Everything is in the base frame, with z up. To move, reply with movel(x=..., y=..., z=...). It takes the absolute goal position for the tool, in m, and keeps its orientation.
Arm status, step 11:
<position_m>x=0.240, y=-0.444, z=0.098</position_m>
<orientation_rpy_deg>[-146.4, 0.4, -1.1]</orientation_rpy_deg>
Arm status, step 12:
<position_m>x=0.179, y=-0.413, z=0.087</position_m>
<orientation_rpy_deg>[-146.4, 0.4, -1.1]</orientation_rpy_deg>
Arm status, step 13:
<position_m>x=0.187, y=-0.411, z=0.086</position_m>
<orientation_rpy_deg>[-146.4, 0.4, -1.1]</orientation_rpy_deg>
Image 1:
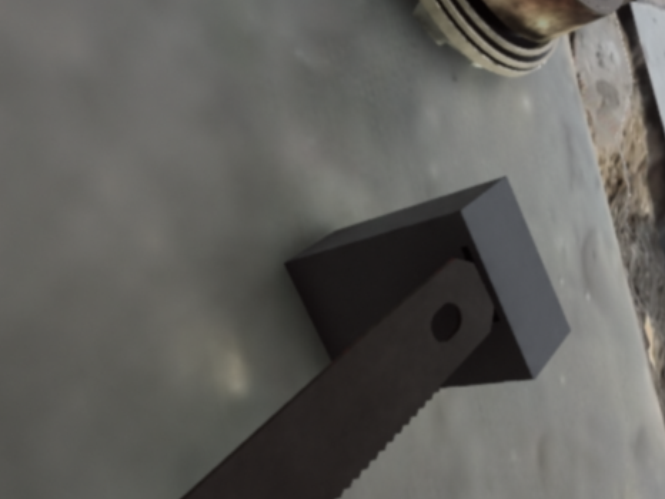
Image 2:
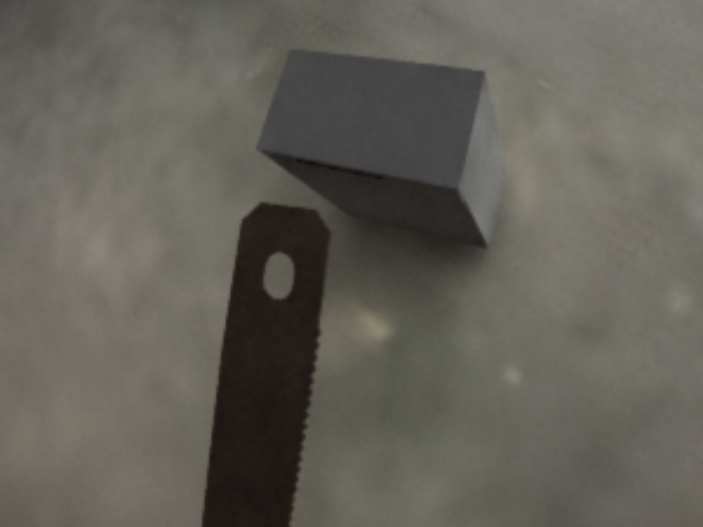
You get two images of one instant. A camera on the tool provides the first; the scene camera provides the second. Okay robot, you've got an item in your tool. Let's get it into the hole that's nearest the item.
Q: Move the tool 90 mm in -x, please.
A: movel(x=0.097, y=-0.411, z=0.086)

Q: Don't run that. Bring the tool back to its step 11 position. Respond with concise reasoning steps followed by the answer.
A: Now at x=0.187, y=-0.411, z=0.086
Move by x=0.053, y=-0.033, z=0.012
x: 0.187 + 0.053 = 0.240
y: -0.411 - 0.033 = -0.444
z: 0.086 + 0.012 = 0.098
=> movel(x=0.240, y=-0.444, z=0.098)

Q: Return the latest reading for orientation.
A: [-146.4, 0.4, -1.1]
